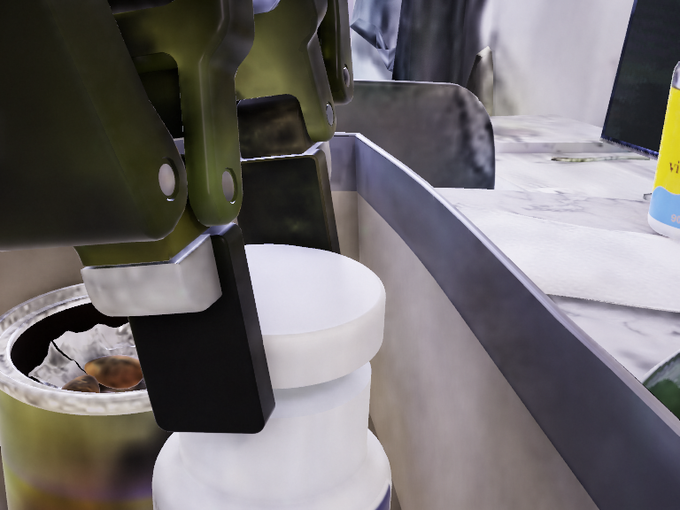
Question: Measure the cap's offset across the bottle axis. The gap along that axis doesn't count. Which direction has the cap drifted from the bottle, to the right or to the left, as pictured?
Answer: It has drifted to the left.
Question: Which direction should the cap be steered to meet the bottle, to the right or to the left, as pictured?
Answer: It should be steered to the right.
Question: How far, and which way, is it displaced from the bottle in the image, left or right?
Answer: 0.8 mm left
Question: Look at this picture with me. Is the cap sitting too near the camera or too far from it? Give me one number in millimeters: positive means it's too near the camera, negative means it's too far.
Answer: -1.5 mm
